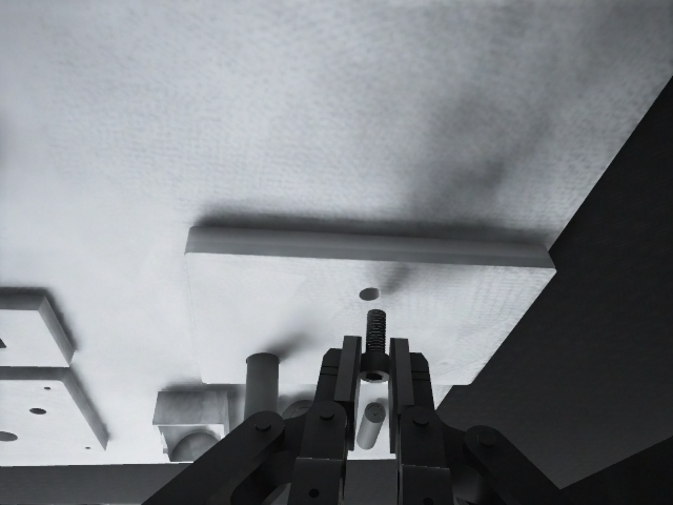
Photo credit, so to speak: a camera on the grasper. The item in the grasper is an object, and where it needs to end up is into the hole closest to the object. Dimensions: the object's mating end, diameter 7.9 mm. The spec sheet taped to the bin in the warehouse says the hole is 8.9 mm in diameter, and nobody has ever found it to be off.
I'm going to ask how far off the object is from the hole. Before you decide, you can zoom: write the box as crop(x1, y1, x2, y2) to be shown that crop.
crop(280, 280, 420, 420)
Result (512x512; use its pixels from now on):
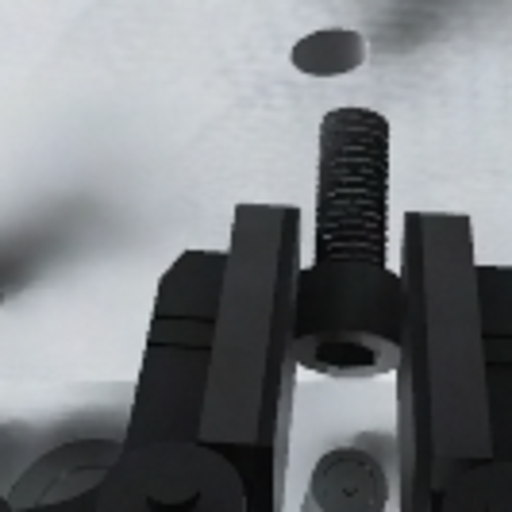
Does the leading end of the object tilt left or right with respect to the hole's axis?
right
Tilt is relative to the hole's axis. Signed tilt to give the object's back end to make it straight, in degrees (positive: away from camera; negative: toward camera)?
-3.0°
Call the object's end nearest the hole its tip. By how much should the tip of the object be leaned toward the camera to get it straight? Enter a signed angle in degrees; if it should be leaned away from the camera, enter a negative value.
-3.0°
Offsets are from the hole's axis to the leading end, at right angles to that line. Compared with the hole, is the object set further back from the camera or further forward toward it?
Further back
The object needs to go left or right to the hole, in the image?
Left
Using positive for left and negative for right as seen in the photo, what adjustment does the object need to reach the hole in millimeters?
+1.6 mm
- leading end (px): (354, 122)
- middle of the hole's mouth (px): (330, 53)
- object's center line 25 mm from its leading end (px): (348, 330)
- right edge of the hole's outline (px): (369, 48)
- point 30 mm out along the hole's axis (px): (362, 285)
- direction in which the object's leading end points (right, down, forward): [0.08, -0.79, 0.60]
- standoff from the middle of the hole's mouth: 8.2 mm
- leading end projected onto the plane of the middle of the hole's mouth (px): (346, 63)
